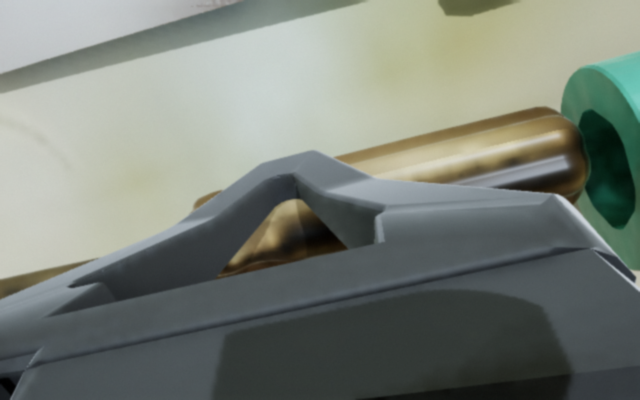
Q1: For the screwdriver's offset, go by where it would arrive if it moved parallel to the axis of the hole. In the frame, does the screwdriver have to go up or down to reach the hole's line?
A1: It has to go down in the frame.
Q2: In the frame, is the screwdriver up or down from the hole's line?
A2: It's up from the line in the frame.
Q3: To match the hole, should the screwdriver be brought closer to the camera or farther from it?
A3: Closer
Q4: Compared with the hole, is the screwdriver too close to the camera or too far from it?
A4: Too far
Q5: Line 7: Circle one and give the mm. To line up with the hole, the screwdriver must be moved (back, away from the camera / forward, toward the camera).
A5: Forward, toward the camera, 2.2 mm
